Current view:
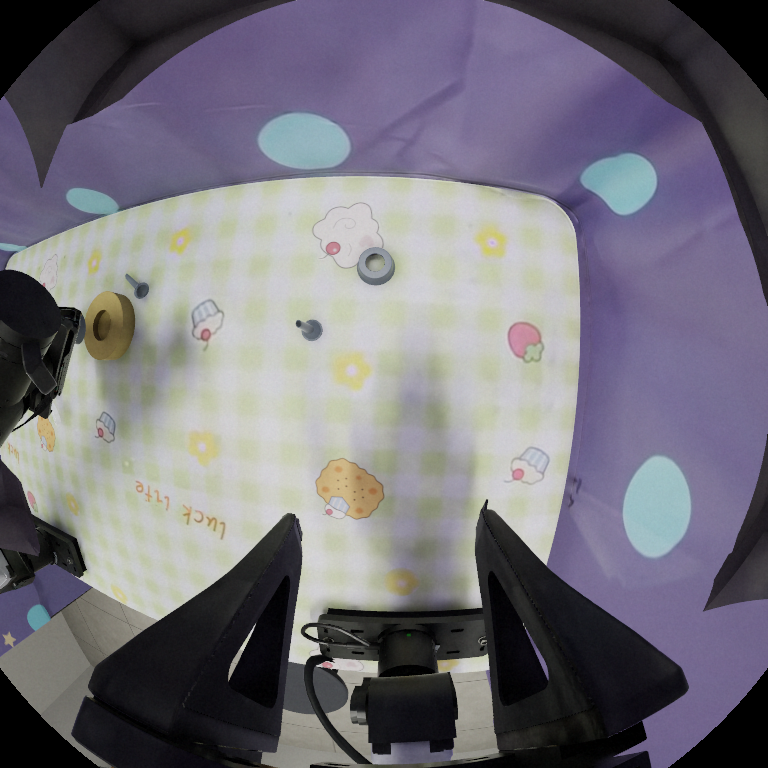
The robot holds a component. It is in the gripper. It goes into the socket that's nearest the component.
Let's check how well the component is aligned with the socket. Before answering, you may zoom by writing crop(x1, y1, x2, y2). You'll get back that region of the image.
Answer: crop(40, 290, 140, 390)
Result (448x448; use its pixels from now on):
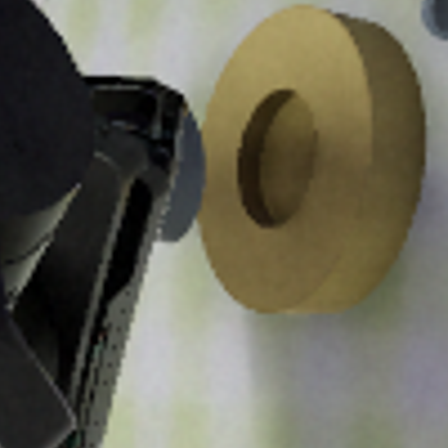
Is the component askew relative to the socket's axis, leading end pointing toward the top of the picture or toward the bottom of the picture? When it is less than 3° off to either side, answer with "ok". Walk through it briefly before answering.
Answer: Leading end at (170, 171)
10 mm back along its center line: (140, 172)
If it were straight, that would be at (141, 168)
The difference has a component of 4.8 px toward the bottom of the picture
At about 4.11 px/mm, that's 4.8 / 4.11 = 1.2 mm
Its back end leans asin(1.2 / 10) = 7° that way, so its leading end points toward the top of the picture
Answer: up
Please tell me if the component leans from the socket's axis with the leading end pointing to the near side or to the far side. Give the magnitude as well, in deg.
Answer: near side, 1°
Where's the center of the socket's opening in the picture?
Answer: (275, 157)
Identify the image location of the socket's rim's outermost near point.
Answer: (315, 162)
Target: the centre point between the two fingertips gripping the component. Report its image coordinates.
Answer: (146, 163)
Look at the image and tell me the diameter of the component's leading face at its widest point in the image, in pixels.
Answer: 145 px
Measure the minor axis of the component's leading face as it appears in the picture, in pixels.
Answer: 69 px
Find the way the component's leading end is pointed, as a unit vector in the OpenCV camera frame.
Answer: [0.06, -0.16, 0.99]
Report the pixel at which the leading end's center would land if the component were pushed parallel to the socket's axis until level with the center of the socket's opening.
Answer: (267, 182)
